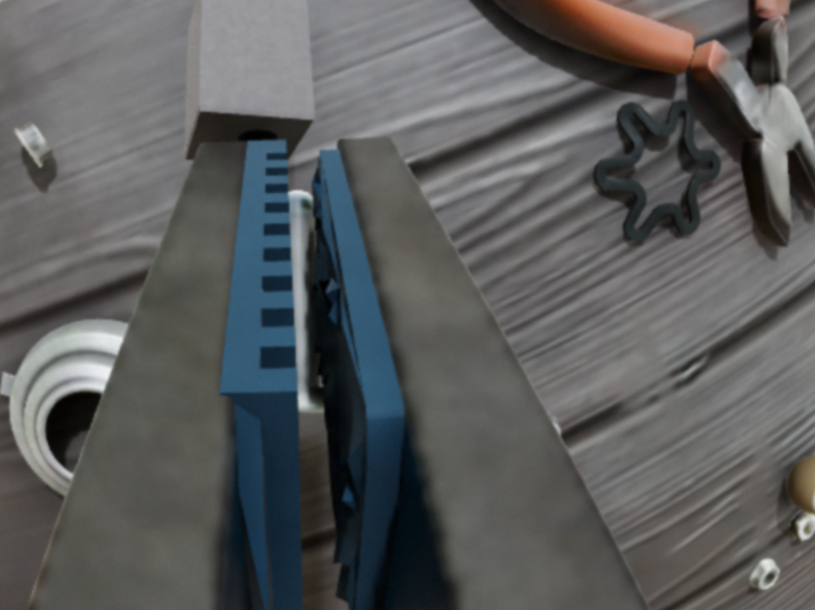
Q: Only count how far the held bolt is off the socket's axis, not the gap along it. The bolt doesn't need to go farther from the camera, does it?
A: No, it doesn't.
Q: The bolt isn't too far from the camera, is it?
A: Yes, it is.
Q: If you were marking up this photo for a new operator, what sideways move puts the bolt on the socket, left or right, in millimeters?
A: Left, 4.3 mm
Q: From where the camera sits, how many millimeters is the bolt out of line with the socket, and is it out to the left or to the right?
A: 4.3 mm, to the right
